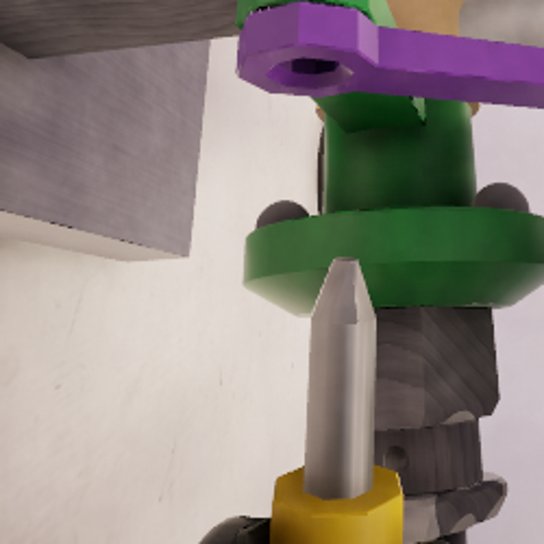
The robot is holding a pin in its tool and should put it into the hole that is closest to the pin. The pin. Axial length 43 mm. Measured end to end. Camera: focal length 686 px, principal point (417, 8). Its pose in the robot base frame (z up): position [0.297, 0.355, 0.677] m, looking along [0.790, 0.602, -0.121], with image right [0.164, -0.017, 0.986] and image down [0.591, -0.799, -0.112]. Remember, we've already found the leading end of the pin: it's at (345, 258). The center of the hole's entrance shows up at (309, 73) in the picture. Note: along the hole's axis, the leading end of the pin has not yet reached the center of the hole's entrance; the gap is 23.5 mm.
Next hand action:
Tilt the pin's tail end 12° toward the camera, pivoting on its leading end. Shift the pin 4.6 mm left and 4.5 mm away from the camera. Then guide it straight in.
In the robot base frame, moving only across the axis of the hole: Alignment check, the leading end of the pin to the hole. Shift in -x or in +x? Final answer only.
+x
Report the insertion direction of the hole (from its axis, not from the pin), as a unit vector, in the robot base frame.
[-0.20, 0.98, 0.01]
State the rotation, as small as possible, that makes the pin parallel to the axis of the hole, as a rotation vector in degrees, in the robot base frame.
[-5, -1, -11]
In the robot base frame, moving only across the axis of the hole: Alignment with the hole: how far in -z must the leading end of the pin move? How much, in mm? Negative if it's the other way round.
5.7
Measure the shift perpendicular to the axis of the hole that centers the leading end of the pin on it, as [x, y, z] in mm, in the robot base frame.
[2.9, 0.6, -5.7]
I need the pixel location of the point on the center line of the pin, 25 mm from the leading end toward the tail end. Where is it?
(336, 517)
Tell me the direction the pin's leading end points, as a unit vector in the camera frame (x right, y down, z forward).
[0.01, -0.97, 0.25]
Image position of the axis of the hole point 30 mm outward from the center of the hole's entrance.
(302, 325)
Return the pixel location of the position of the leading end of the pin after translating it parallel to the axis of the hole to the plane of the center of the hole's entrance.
(346, 61)
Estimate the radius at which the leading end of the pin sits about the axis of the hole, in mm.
6.4 mm
